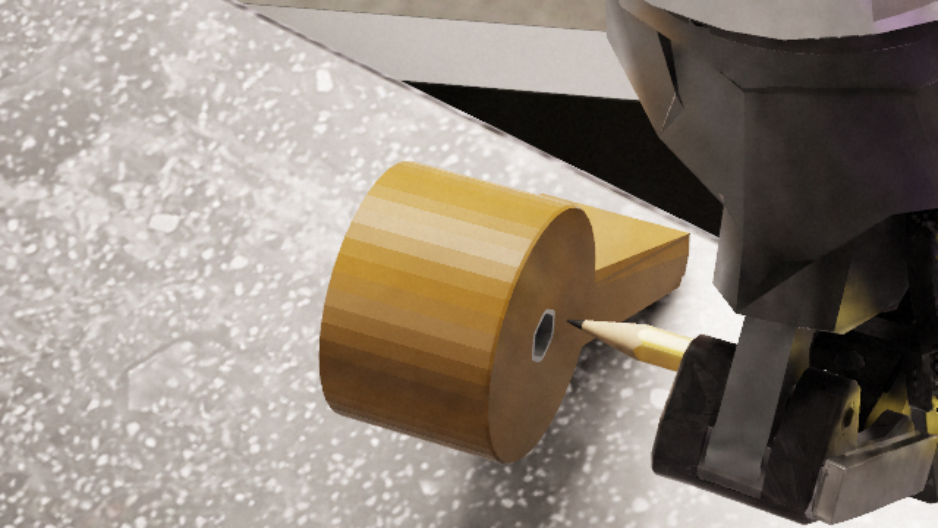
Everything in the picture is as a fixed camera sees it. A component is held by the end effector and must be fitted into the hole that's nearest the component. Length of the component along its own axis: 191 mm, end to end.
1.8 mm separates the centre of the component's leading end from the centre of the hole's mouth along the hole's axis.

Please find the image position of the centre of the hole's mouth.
x=543, y=335
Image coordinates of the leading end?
x=566, y=320
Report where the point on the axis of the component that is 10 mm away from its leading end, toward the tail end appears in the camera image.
x=615, y=334
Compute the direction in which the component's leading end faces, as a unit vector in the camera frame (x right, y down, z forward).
[-0.90, -0.26, 0.35]
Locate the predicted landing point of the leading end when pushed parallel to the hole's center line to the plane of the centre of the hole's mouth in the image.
x=558, y=318
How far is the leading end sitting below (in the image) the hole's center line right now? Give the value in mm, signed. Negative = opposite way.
-3.9
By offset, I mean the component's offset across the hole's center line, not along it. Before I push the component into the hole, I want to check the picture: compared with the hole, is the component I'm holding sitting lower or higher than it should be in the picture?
higher
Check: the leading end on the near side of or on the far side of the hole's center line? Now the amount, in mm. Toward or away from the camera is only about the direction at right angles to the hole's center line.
5.7 mm to the far side
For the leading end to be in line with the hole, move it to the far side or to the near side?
near side
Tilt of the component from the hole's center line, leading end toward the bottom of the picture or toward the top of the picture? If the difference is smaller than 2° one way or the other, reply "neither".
neither
